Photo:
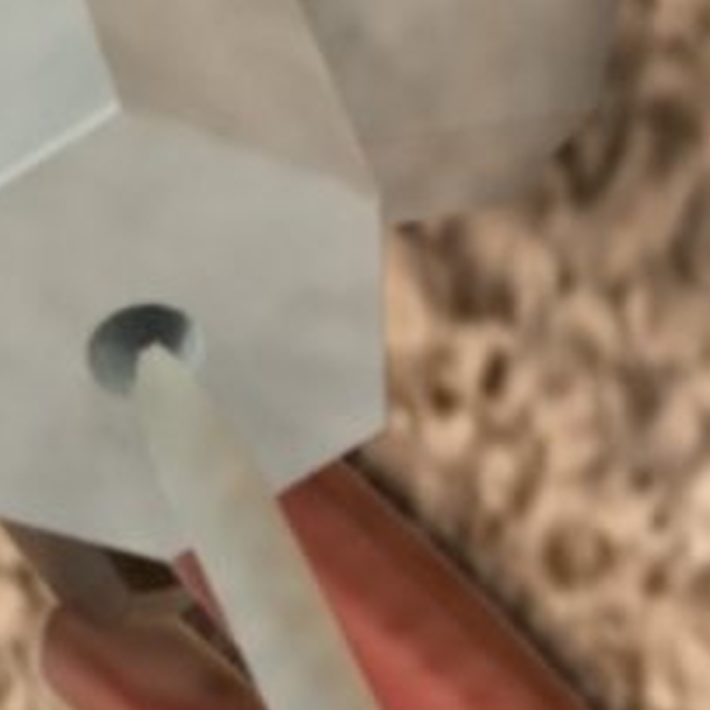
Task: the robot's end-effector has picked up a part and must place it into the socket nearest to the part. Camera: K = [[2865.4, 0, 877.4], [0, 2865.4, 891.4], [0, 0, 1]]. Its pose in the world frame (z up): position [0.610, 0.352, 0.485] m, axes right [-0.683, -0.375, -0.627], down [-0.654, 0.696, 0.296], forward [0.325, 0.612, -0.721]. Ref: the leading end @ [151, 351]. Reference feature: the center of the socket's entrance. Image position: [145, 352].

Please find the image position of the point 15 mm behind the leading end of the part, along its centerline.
[239, 531]

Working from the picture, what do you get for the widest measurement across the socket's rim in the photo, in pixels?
117

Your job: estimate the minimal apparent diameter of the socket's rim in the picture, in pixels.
93

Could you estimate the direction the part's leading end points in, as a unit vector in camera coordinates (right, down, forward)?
[-0.44, -0.73, 0.53]

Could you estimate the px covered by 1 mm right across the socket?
17.9

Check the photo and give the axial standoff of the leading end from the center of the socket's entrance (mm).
4.8

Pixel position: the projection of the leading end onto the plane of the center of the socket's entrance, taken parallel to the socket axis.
[135, 300]

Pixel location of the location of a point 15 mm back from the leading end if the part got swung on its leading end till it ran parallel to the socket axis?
[208, 527]

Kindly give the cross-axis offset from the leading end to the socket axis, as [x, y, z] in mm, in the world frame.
[-0.6, 3.4, -1.2]

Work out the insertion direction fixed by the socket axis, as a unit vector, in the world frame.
[0.90, 0.00, -0.43]

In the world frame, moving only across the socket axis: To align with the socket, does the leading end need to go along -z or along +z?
-z

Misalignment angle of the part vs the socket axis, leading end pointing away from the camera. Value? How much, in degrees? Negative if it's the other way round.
-4

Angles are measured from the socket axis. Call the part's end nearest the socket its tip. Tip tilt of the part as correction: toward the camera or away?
As correction, the tip should be tilted 4° away from the camera.

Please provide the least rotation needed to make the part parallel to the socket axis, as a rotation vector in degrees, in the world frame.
[0, 7, 1]

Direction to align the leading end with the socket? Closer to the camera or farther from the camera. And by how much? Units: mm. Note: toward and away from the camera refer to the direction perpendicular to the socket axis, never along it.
3.6 mm farther

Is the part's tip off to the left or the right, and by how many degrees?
The left, 6°
